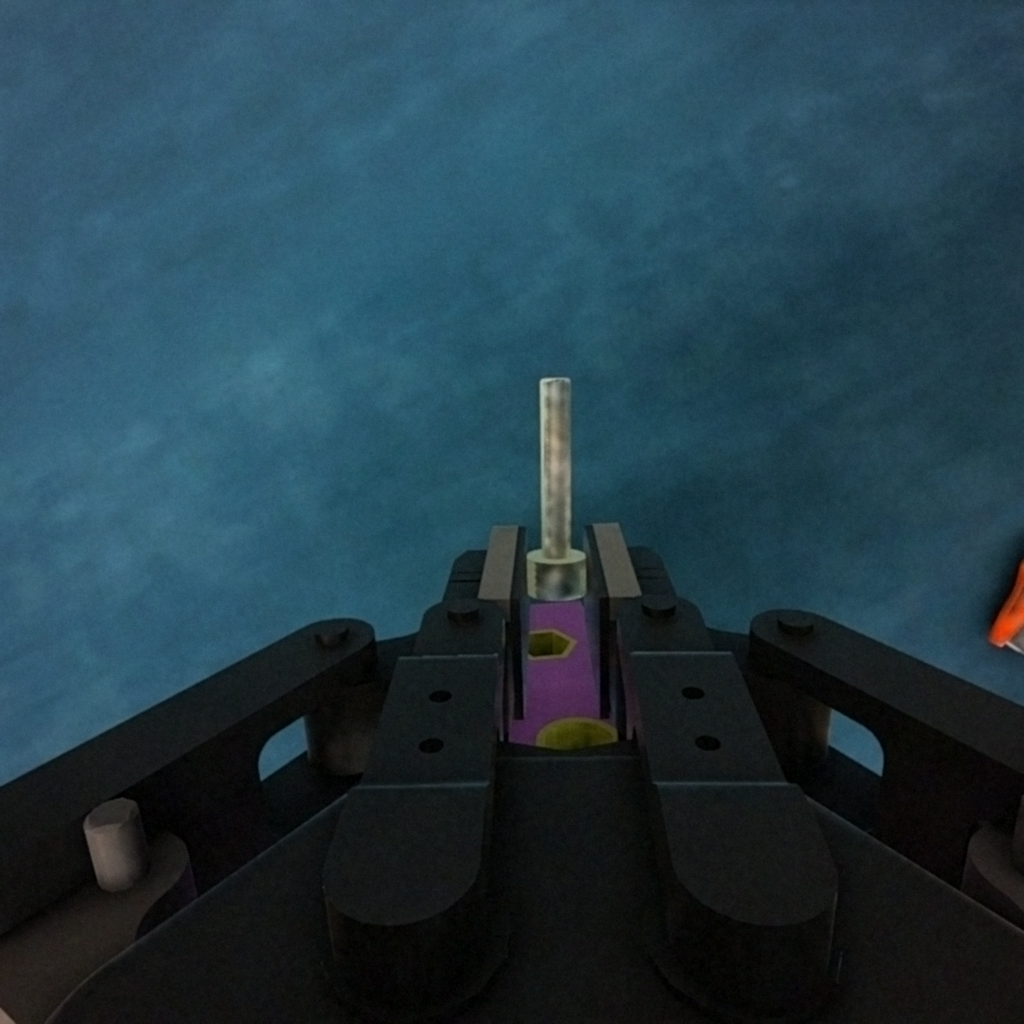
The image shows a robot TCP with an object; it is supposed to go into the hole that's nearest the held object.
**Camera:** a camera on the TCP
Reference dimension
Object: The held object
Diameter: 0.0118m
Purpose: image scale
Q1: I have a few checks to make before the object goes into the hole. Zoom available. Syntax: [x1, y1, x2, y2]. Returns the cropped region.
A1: [310, 360, 900, 950]
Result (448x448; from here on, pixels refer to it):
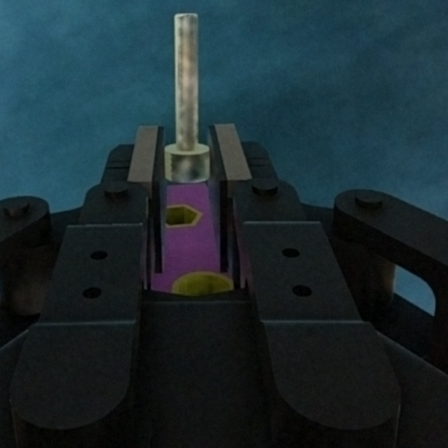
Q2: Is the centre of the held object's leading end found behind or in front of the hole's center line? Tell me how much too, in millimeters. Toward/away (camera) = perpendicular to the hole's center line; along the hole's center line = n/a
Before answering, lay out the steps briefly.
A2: Leading end at (187, 176), hole at (204, 289)
Gap along the axis ≈ 30.8 mm
Pushed straight in, it lands at (187, 278)
Its miss has a component of 10.8 px away from the viewer
Scale that way ≈ 2.13 px/mm
Offset = 10.8 / 2.13 = 5.1 mm
So: behind, 5.1 mm
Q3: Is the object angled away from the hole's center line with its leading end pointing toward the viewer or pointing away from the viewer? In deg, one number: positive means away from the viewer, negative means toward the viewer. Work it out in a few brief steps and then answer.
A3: If it were straight, the object would be seen about 66° from end-on
It's seen about 72° from end-on
Its rear end leans 72 - 66 = 6° away from the viewer, so its leading end points toward the viewer
So: -6
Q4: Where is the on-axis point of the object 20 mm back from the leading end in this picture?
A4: (186, 100)
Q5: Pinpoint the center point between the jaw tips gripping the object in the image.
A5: (187, 170)
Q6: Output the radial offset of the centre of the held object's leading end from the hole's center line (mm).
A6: 6.9 mm
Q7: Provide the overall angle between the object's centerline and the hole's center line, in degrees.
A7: 6°
